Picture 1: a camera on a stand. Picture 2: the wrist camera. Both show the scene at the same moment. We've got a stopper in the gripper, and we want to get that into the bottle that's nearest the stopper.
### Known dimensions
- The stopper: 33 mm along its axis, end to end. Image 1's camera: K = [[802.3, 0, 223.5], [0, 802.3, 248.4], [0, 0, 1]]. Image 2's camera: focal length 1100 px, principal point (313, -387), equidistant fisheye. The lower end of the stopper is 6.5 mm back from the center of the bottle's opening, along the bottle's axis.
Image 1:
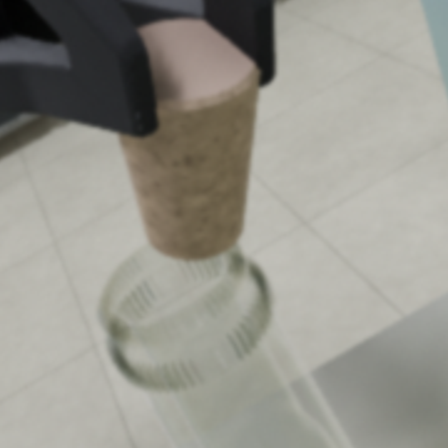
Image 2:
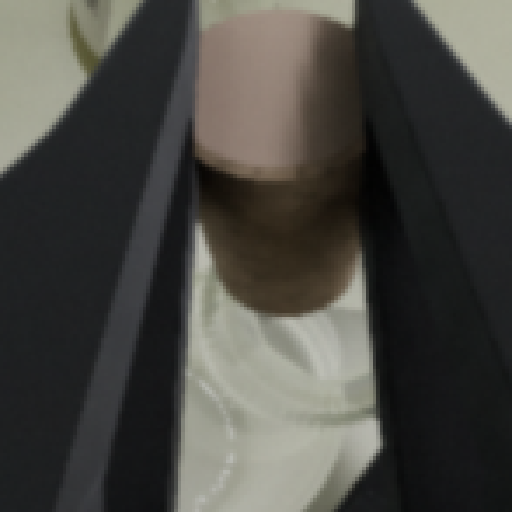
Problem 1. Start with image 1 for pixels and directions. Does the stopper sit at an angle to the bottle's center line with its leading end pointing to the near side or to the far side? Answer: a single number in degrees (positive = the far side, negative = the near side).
16
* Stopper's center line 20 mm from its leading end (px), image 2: (281, 164)
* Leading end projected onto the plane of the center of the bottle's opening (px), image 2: (276, 273)
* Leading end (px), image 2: (286, 262)
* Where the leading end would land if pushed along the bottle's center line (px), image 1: (209, 257)
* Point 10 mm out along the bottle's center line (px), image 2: (359, 284)
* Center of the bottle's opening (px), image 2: (338, 300)

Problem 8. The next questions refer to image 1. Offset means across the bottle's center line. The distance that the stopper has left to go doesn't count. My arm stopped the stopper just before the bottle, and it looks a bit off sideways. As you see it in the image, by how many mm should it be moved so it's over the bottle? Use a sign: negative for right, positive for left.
+8 mm
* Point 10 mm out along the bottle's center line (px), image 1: (140, 231)
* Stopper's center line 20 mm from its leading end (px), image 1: (186, 134)
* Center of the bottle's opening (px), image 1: (165, 275)
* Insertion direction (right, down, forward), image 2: [-0.22, 0.72, 0.66]
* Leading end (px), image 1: (194, 228)

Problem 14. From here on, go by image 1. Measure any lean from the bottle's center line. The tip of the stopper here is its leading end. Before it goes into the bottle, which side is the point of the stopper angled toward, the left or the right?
It's angled toward the left.

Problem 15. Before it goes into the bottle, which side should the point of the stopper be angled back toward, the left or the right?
It should be angled back toward the right.
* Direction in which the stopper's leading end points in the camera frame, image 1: [0.03, 0.70, 0.71]
